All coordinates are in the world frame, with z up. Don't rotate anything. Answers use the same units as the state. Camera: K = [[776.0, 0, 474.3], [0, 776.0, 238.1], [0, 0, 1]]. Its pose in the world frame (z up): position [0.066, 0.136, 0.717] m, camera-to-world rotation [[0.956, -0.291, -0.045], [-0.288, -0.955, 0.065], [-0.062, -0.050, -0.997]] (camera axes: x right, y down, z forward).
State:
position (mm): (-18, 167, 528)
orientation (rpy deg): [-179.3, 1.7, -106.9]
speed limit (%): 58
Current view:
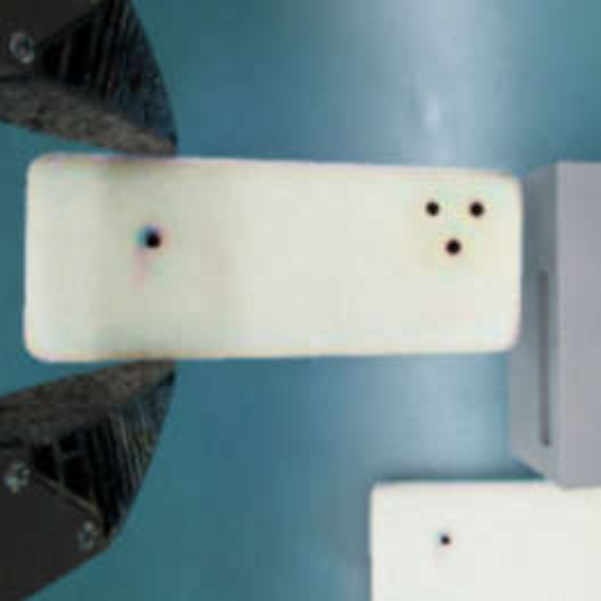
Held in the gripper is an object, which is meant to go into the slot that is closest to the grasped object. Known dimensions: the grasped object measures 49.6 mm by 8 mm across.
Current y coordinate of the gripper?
167
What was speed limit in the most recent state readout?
58%
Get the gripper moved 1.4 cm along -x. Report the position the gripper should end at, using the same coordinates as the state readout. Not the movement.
(-32, 167, 528)
